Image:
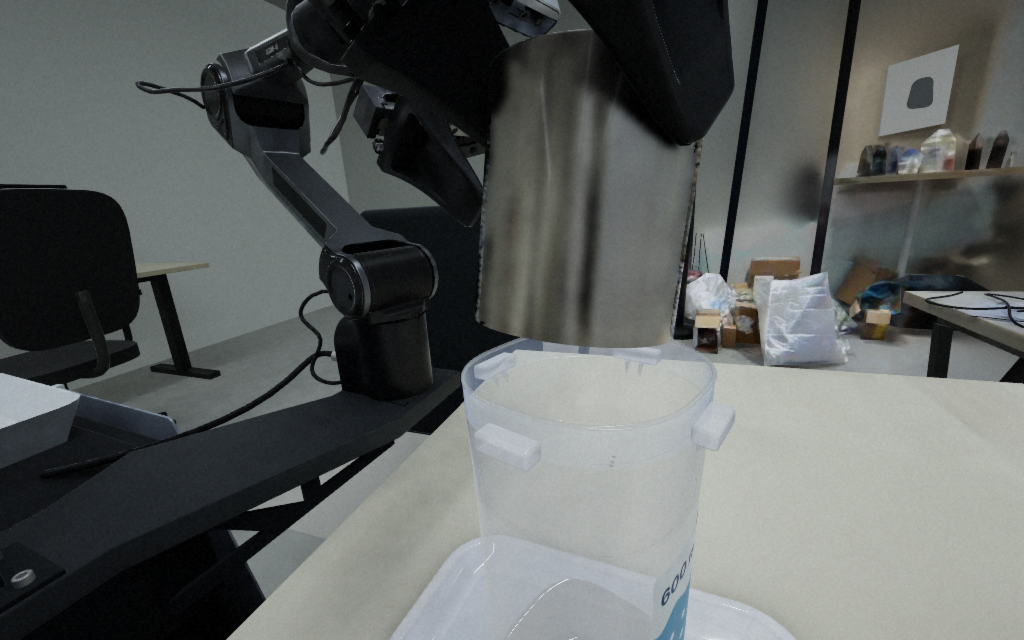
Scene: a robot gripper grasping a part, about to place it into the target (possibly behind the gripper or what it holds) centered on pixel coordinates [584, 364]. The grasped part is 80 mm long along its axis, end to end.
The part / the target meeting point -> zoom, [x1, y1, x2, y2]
[220, 0, 830, 610]
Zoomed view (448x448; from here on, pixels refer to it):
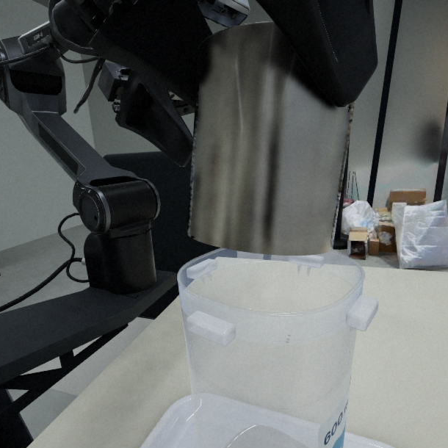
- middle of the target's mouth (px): (267, 267)
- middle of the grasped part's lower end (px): (257, 236)
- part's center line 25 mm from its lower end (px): (263, 185)
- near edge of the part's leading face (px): (257, 253)
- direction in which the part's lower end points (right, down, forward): [-0.08, 0.98, 0.19]
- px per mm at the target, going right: 2.2
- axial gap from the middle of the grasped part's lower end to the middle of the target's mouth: 10.9 mm
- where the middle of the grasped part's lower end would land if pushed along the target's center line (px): (258, 257)
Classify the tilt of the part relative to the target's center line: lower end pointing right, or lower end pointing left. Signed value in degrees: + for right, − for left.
-7
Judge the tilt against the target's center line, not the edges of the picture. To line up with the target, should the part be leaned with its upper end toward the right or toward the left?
Its upper end should be leaned toward the left.
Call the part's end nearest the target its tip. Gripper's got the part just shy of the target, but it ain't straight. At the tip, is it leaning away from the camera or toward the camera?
Toward
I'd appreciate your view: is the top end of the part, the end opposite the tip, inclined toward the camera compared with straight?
No
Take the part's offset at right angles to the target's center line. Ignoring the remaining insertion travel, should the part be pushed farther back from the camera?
No.
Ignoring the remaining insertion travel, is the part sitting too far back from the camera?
Yes.
